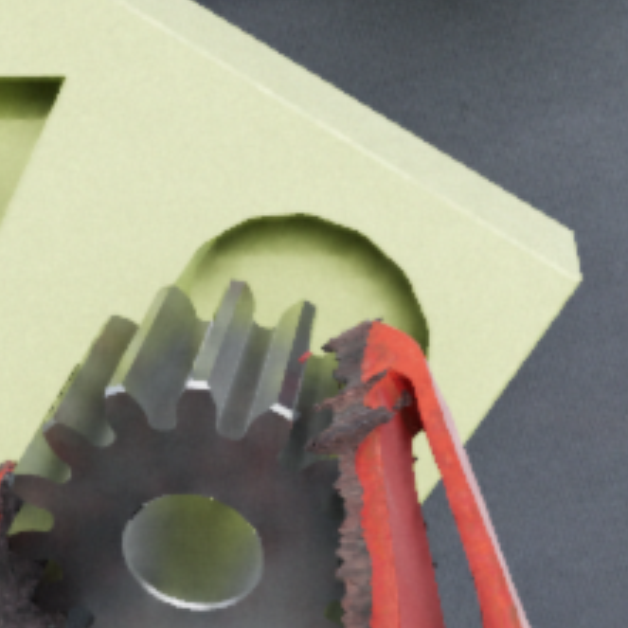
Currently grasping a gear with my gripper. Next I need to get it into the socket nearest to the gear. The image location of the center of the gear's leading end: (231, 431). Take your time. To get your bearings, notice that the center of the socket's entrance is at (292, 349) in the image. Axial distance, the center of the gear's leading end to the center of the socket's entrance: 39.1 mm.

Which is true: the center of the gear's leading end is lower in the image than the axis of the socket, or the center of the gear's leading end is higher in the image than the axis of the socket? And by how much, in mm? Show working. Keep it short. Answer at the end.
Leading end at (231, 431), socket at (292, 349)
Gap along the axis ≈ 39.1 mm
Pushed straight in, it lands at (290, 346)
Its miss has a component of 3.2 px up in the image
Scale that way ≈ 6.07 px/mm
Offset = 3.2 / 6.07 = 0.5 mm
Final answer: Higher, 0.5 mm

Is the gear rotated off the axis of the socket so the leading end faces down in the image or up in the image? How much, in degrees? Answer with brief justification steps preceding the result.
Leading end at (231, 431)
20 mm back along its center line: (201, 524)
If it were straight, that would be at (188, 494)
The difference has a component of 31.2 px down in the image
At about 8.18 px/mm, that's 31.2 / 8.18 = 3.8 mm
Its tail end leans asin(3.8 / 20) = 11° that way, so its leading end points up in the image
Final answer: Up, 11°

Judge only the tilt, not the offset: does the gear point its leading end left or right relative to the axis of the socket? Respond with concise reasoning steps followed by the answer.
Leading end at (231, 431)
20 mm back along its center line: (201, 524)
If it were straight, that would be at (188, 494)
The difference has a component of 12.0 px right
At about 8.7 px/mm, that's 12.0 / 8.7 = 1.4 mm
Its tail end leans asin(1.4 / 20) = 4° that way, so its leading end points left
Final answer: Left

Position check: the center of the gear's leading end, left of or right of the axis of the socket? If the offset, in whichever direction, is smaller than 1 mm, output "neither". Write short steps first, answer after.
Leading end at (231, 431), socket at (292, 349)
Gap along the axis ≈ 39.1 mm
Pushed straight in, it lands at (290, 346)
Its miss has a component of 1.8 px left
Scale that way ≈ 6.22 px/mm
Offset = 1.8 / 6.22 = 0.3 mm
Final answer: neither
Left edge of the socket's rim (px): (160, 341)
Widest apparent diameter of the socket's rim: 273 px
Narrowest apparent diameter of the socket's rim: 256 px
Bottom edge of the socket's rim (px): (290, 476)
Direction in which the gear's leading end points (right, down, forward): [0.16, -0.52, 0.84]
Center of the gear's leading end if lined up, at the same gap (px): (233, 435)
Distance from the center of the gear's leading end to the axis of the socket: 0.6 mm
